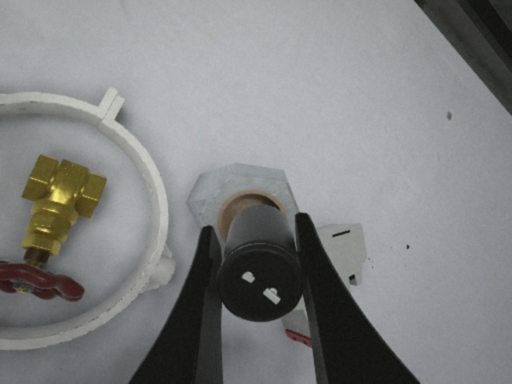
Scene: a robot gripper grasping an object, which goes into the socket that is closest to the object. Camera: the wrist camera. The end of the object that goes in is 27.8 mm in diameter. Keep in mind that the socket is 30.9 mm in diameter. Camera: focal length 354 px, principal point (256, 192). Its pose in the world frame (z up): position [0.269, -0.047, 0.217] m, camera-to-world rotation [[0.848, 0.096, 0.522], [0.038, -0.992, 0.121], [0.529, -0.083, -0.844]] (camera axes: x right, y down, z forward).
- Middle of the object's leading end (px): (260, 232)
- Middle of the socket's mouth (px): (252, 223)
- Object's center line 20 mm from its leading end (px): (260, 253)
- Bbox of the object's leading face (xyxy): [229, 203, 291, 260]
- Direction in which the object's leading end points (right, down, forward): [0.02, -0.29, 0.96]
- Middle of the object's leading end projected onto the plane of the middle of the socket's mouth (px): (260, 217)
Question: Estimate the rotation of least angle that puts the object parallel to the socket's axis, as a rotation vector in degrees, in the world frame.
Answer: [1, 0, 0]
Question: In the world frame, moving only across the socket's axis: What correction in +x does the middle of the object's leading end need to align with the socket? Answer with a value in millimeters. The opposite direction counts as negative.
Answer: -2.8
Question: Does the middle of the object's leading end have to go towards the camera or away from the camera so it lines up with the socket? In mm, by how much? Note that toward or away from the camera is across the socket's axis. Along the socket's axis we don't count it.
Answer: 3.2 mm away
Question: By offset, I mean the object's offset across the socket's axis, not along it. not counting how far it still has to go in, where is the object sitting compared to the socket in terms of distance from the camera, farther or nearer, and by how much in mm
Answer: nearer, 3.2 mm
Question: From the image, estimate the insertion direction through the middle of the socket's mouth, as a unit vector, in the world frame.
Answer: [0.48, 0.41, -0.77]
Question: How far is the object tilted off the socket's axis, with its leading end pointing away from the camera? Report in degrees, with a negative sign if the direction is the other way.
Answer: 1
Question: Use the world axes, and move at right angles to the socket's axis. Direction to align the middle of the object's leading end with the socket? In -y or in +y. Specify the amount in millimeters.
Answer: 2.9 mm -y
